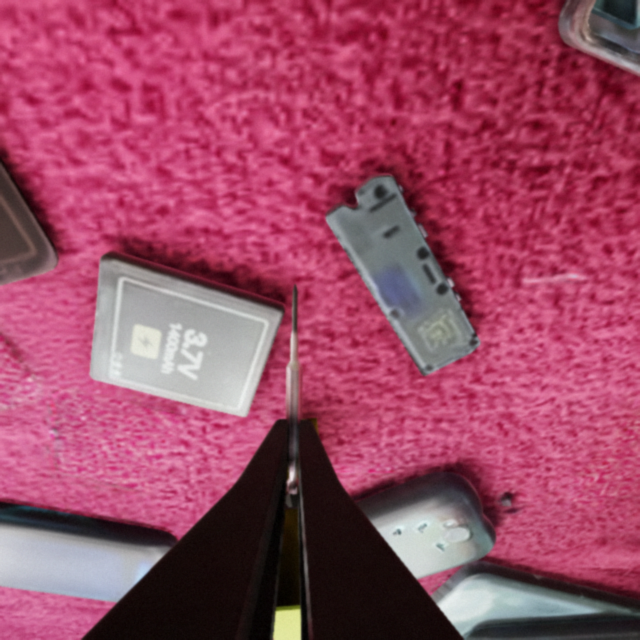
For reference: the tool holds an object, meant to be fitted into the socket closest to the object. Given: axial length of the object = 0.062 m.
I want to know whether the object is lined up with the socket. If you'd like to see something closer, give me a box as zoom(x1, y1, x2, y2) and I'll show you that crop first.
zoom(220, 390, 360, 530)
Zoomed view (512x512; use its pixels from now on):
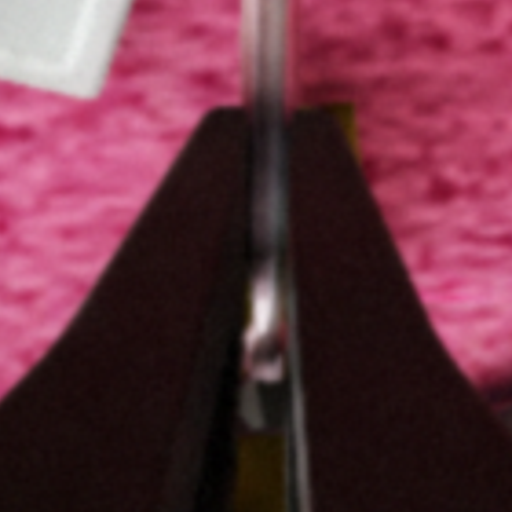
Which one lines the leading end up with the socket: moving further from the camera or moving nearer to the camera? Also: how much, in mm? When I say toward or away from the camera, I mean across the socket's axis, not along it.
0.4 mm nearer
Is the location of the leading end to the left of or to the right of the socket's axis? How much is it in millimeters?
0.4 mm right
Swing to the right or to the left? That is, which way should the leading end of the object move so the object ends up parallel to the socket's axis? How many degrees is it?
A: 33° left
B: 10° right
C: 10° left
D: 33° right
B
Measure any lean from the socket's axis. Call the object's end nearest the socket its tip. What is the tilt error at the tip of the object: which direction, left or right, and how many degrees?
Left, 10°
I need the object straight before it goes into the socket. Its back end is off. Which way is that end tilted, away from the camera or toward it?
Away from the camera.
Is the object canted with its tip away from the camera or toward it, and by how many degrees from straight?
Tip toward the camera, 13°
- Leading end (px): (267, 368)
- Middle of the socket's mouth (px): (269, 399)
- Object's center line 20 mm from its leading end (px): (269, 149)
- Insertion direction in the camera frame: [0.09, 0.87, 0.49]
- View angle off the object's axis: 51°
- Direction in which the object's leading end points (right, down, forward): [-0.02, 0.97, 0.24]
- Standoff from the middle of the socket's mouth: 3.2 mm
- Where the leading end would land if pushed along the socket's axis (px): (273, 394)
